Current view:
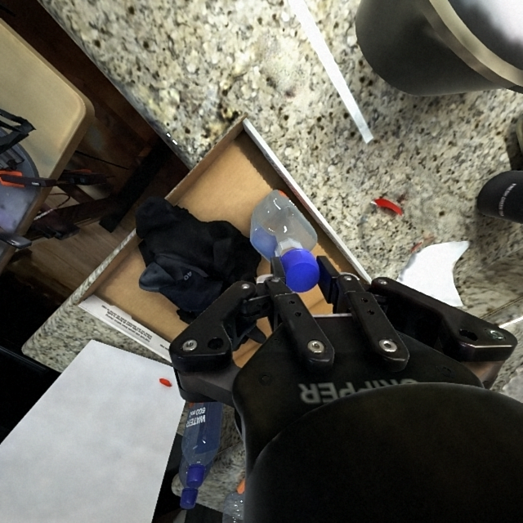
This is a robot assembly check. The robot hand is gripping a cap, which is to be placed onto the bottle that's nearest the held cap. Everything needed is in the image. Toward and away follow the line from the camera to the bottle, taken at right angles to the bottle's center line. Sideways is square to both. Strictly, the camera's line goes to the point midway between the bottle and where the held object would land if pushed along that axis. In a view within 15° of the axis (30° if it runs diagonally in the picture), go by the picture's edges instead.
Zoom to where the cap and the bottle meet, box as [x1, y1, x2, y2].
[240, 230, 340, 330]
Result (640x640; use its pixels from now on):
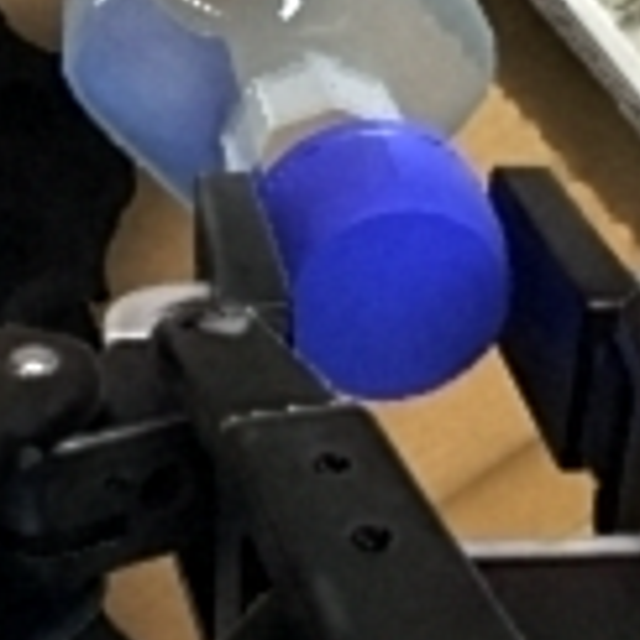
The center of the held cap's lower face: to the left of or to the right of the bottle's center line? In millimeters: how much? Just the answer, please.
Right, 1.9 mm
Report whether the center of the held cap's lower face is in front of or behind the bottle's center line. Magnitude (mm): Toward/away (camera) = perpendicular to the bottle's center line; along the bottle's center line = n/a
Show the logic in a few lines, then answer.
Leading end at [362, 229], bottle at [329, 185]
Gap along the axis ≈ 10.6 mm
Pushed straight on, it lands at [348, 195]
Its miss has a component of 16.1 px away from the viewer
Scale that way ≈ 6.52 px/mm
Offset = 16.1 / 6.52 = 2.5 mm
Answer: Behind, 2.5 mm
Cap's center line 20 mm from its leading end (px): [395, 301]
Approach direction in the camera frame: [-0.03, -0.43, 0.90]
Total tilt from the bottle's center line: 2°
